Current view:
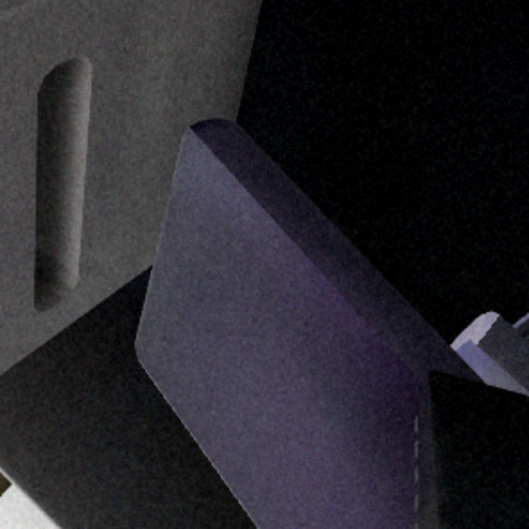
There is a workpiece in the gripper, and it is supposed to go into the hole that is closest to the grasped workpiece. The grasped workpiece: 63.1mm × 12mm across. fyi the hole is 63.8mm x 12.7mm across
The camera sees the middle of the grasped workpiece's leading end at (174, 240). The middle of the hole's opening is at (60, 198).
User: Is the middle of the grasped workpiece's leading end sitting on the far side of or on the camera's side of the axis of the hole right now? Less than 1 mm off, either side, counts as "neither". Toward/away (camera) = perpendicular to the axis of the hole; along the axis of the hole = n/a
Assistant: far side

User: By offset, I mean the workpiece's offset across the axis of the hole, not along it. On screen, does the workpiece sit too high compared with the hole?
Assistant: Yes

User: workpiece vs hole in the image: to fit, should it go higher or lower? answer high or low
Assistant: low

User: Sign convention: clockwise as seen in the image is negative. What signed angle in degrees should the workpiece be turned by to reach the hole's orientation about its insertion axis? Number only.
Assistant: 5

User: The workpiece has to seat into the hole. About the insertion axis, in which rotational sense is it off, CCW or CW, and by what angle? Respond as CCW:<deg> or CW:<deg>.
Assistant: CW:5

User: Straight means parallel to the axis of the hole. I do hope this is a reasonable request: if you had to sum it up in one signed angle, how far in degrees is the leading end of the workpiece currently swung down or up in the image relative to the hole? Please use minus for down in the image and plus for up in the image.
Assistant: +13°

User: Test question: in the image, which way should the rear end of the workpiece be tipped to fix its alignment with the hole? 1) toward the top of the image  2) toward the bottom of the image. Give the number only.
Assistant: 1

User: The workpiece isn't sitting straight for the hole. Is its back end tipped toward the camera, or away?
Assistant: Toward

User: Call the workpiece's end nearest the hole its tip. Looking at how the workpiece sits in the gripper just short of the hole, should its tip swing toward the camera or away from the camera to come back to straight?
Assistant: Its tip should swing 13° toward the camera.

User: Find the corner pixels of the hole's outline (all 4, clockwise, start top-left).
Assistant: (38, 73), (93, 48), (77, 289), (33, 320)

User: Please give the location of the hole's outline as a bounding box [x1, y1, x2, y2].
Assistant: [33, 48, 93, 320]

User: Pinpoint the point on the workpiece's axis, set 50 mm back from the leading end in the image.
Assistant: (321, 422)

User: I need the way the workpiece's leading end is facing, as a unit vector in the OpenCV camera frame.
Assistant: [-0.60, -0.65, 0.46]

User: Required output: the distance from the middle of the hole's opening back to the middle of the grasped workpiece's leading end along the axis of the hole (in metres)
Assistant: 0.0202 m

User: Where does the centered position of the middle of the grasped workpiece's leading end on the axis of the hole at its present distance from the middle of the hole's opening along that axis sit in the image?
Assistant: (138, 254)

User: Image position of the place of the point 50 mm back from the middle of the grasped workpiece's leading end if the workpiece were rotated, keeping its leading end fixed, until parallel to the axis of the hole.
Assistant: (376, 382)

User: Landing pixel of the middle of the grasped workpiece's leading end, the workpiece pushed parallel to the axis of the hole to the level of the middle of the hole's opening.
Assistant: (99, 188)
